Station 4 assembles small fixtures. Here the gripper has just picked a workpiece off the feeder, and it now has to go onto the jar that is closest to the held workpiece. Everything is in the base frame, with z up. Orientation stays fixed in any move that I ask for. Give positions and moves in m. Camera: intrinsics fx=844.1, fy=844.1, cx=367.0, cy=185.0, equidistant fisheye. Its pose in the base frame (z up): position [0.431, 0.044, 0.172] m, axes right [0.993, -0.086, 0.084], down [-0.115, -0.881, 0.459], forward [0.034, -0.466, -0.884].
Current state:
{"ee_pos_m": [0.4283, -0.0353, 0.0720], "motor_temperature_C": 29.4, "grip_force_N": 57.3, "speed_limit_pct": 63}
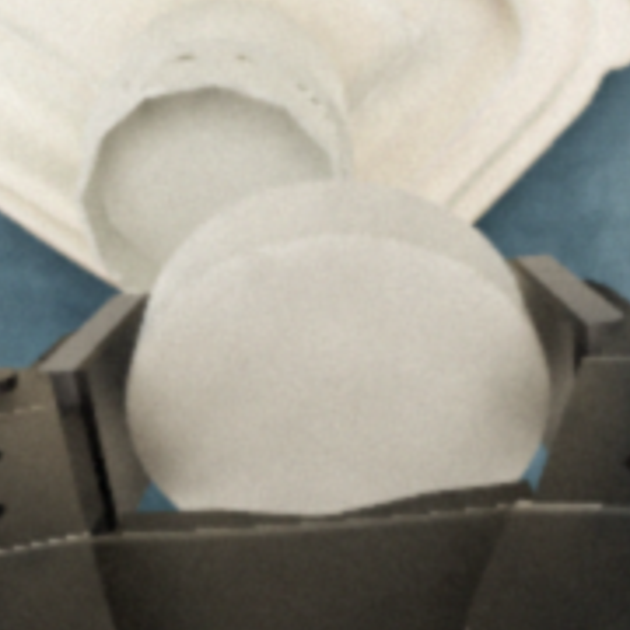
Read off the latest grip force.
57.3 N

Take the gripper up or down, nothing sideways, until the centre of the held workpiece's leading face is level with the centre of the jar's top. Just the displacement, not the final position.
[0.0000, 0.0000, -0.0329]

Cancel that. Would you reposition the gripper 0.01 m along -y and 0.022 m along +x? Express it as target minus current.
[0.0220, -0.0100, 0.0000]
